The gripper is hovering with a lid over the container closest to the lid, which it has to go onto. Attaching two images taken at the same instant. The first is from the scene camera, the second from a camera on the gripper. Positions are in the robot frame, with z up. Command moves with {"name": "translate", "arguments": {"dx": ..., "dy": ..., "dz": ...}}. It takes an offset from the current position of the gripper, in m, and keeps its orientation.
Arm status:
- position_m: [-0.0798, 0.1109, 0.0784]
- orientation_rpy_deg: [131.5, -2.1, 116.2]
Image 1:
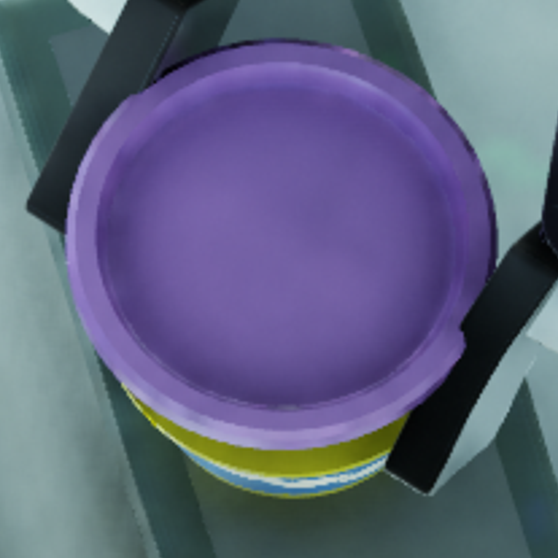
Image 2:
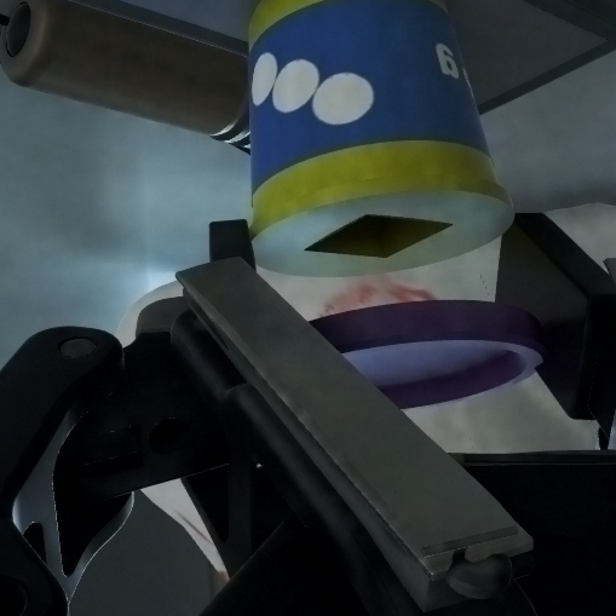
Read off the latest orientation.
[131.5, -2.1, 116.2]
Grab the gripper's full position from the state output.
[-0.0798, 0.1109, 0.0784]
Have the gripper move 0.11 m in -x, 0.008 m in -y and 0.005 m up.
{"name": "translate", "arguments": {"dx": -0.1100, "dy": -0.0080, "dz": 0.0050}}
